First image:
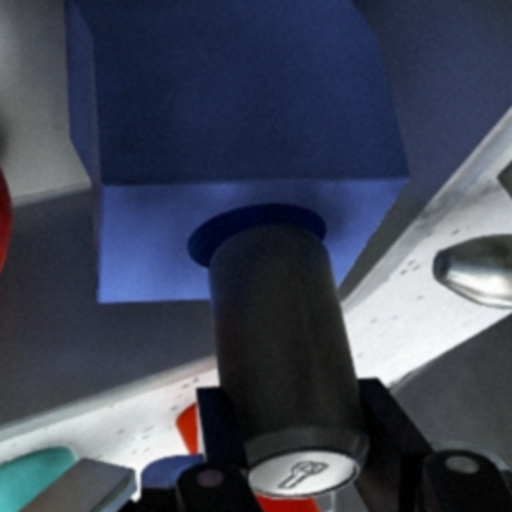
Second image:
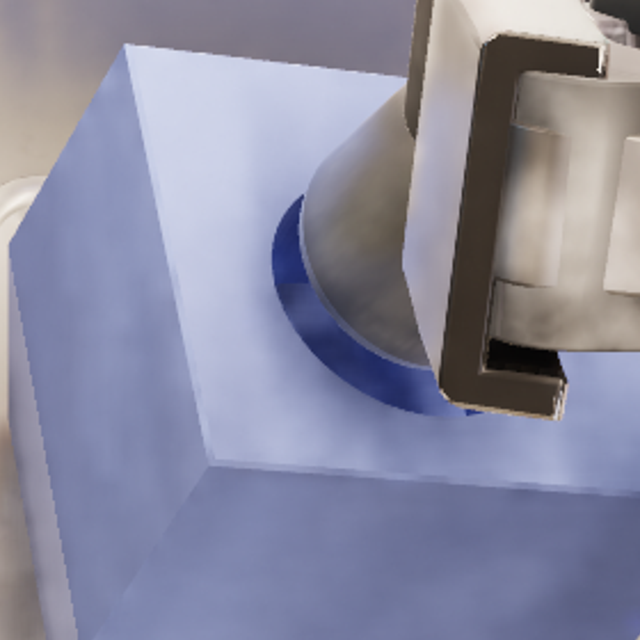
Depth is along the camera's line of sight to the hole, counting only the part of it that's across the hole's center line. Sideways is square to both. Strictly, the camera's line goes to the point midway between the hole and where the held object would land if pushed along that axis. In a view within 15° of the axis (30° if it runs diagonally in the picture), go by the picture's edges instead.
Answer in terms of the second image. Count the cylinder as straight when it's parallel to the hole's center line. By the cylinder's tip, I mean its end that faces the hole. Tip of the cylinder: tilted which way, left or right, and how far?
9.3° to the left
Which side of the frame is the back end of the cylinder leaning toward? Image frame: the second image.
Right
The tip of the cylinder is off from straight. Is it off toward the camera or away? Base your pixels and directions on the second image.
away
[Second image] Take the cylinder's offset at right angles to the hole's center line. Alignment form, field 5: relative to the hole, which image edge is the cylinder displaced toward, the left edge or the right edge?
Left edge
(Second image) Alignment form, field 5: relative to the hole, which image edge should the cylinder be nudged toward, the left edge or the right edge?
Right edge
